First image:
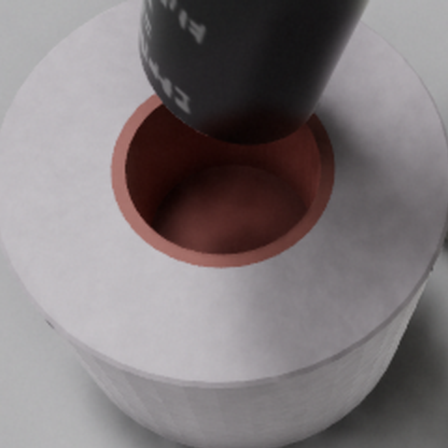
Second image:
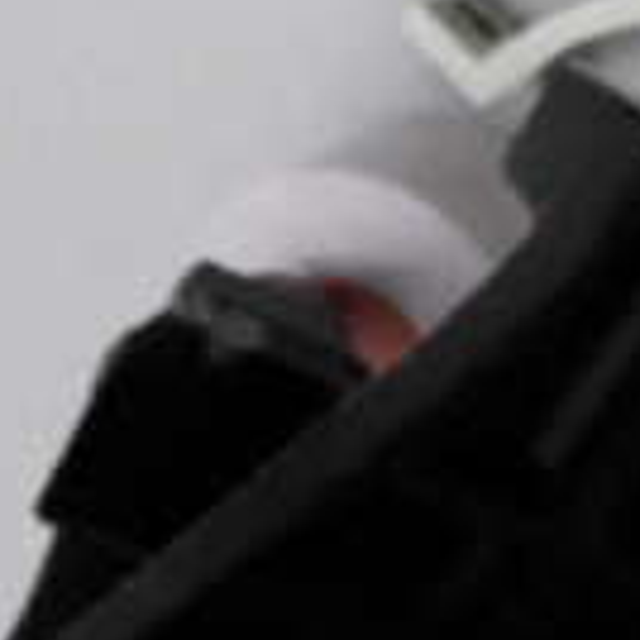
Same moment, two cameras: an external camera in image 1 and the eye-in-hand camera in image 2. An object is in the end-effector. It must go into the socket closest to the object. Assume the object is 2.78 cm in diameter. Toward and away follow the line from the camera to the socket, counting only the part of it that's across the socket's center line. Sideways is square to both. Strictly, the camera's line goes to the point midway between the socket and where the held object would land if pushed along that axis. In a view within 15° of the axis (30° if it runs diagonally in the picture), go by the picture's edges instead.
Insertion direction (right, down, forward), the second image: [0.59, -0.30, 0.75]
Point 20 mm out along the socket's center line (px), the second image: (283, 415)

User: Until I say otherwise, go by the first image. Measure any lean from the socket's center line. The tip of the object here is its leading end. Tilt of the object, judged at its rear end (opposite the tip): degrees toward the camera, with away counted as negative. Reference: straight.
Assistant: 6°

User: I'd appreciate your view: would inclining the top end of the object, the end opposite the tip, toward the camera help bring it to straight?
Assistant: No
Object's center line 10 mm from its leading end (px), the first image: (247, 12)

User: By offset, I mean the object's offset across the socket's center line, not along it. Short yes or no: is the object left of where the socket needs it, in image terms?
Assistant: No

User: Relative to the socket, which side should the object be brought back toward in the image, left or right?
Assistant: Left
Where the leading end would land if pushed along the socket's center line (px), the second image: (309, 326)
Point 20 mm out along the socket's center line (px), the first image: (210, 69)
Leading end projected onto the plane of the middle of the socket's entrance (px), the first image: (236, 116)
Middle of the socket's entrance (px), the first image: (223, 166)
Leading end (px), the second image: (277, 348)

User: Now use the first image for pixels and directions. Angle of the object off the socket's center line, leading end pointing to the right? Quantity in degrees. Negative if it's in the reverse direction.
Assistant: -15
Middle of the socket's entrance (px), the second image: (341, 369)
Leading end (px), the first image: (232, 64)
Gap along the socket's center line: 11 mm

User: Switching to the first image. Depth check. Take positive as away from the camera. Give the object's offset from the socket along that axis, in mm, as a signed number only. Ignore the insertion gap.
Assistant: +9

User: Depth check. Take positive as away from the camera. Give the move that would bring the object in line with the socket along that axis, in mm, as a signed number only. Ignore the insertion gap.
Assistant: -9
